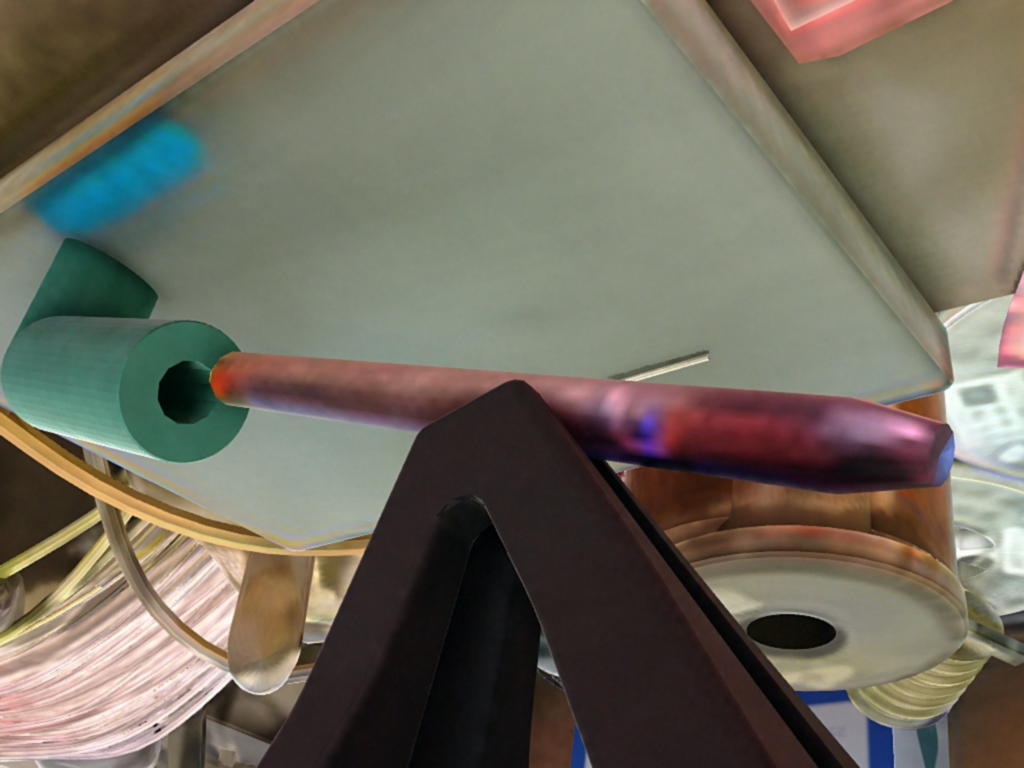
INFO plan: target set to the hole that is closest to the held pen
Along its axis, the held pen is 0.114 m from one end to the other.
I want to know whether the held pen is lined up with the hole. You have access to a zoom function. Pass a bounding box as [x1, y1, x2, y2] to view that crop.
[110, 270, 330, 490]
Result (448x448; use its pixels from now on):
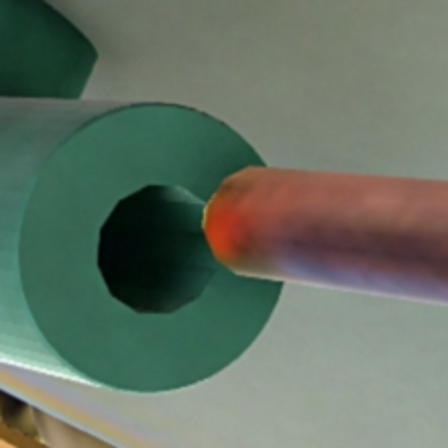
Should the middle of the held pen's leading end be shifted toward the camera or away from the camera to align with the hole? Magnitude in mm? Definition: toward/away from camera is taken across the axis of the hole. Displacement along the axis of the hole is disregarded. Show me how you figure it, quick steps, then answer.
Leading end at (233, 219), hole at (159, 249)
Gap along the axis ≈ 4.1 mm
Pushed straight in, it lands at (208, 216)
Its miss has a component of 43.6 px away from the camera
Scale that way ≈ 11.87 px/mm
Offset = 43.6 / 11.87 = 3.7 mm
Answer: 3.7 mm toward
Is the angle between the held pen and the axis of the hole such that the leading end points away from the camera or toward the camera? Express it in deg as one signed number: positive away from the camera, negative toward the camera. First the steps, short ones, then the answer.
If it were straight, the held pen would be seen about 28° from end-on
It's seen about 29° from end-on
Its rear end leans 29 - 28 = 1° away from the camera, so its leading end points toward the camera
Answer: -1
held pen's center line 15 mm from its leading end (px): (338, 230)
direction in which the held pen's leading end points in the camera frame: [-0.70, -0.06, 0.71]
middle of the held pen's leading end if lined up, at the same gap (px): (184, 252)
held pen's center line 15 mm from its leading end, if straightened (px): (335, 230)
